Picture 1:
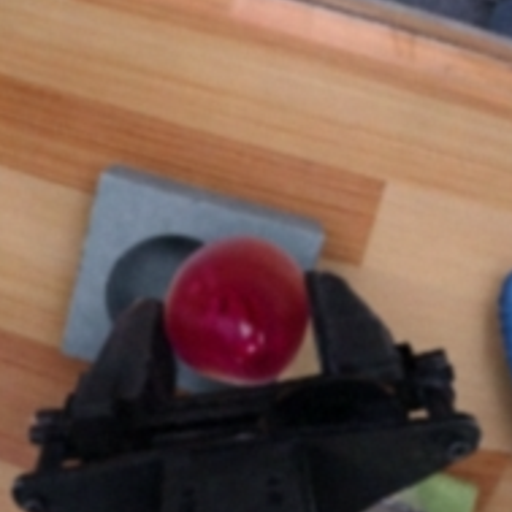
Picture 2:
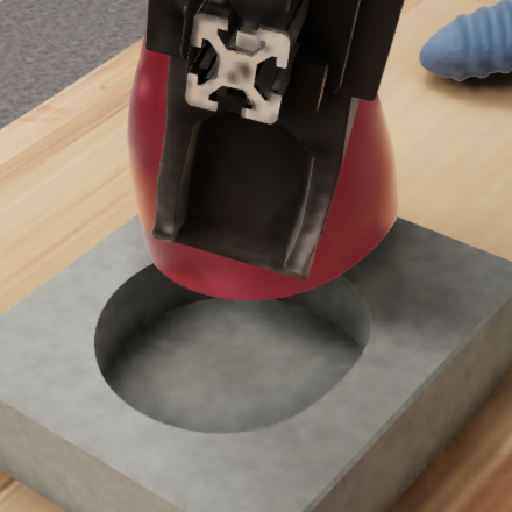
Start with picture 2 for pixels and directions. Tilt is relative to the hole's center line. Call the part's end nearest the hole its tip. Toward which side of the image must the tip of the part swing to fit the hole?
Left

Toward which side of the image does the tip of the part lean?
Right

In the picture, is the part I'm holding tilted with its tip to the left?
No

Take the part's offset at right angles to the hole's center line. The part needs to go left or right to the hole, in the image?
Left

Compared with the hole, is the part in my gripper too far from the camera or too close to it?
It's too far from the camera.

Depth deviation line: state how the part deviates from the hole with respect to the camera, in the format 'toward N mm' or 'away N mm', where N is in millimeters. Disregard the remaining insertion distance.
away 19.8 mm

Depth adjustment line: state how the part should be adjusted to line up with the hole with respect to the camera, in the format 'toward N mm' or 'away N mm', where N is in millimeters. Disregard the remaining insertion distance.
toward 19.8 mm

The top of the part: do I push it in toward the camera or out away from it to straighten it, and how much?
In toward the camera, 3 degrees
